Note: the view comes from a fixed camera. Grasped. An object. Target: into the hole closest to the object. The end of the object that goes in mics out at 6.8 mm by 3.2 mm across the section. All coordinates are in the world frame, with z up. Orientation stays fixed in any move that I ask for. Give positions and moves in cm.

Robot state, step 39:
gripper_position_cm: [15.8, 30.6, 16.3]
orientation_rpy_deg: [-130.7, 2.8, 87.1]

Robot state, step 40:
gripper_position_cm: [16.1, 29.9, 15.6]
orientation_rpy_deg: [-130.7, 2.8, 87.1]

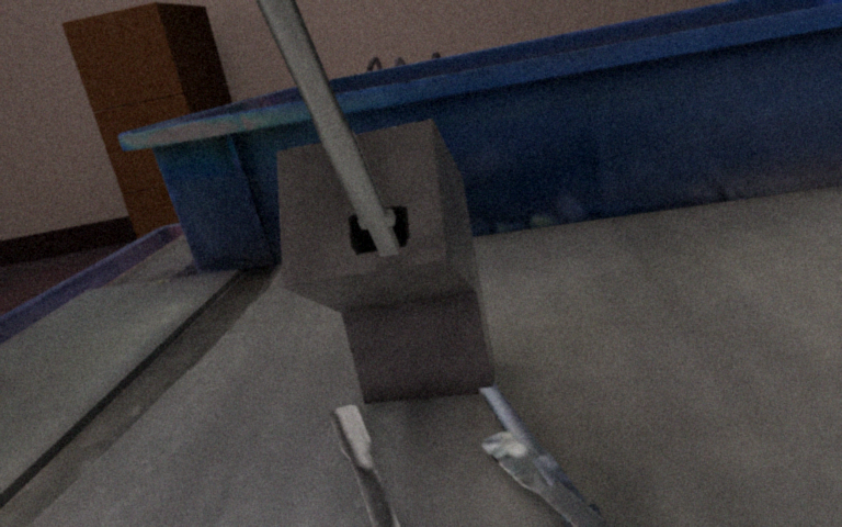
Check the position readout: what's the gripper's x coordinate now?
16.1 cm
